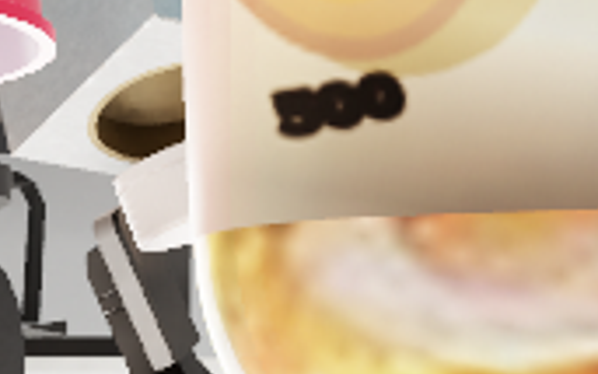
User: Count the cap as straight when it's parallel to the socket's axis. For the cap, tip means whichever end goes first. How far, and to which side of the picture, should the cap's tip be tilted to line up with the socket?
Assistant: 6° to the right
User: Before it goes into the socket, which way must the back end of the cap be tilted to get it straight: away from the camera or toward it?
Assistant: The back end must be tilted 20° toward the camera.
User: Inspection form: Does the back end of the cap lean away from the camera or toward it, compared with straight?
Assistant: The back end leans 20° away from the camera.
